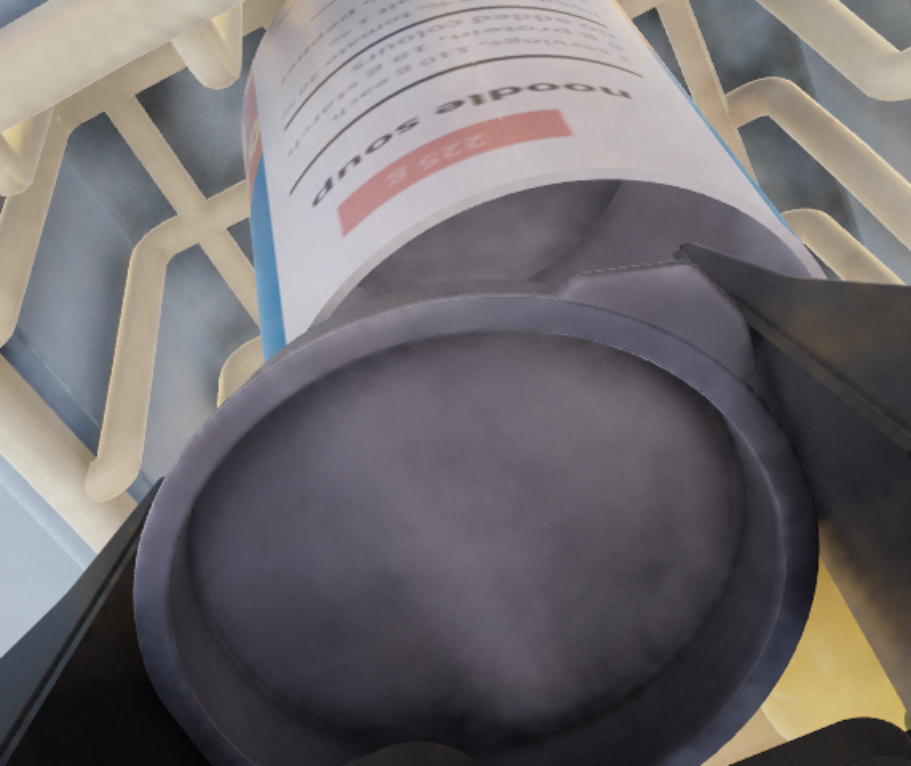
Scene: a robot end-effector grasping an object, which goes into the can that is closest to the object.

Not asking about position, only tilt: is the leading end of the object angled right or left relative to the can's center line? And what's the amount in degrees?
Right, 2°
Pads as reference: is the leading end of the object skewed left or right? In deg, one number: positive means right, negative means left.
0
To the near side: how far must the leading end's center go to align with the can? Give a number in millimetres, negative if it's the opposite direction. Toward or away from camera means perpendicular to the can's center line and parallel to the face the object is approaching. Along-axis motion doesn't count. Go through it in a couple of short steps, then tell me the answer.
Leading end at [470, 536], can at [566, 434]
Gap along the axis ≈ 5.9 mm
Pushed straight in, it lands at [461, 500]
Its miss has a component of 31.3 px to the far side
Scale that way ≈ 7.1 px/mm
Offset = 31.3 / 7.1 = 4.4 mm
So: 4.4
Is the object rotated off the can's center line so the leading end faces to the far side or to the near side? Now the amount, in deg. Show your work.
If it were straight, the object would be seen about 43° from end-on
It's seen about 36° from end-on
Its rear end leans 43 - 36 = 7° to the near side, so its leading end points to the far side
So: Far side, 7°
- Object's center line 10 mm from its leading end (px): [481, 596]
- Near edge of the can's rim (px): [500, 193]
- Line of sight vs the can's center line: 40°
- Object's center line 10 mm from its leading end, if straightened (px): [487, 604]
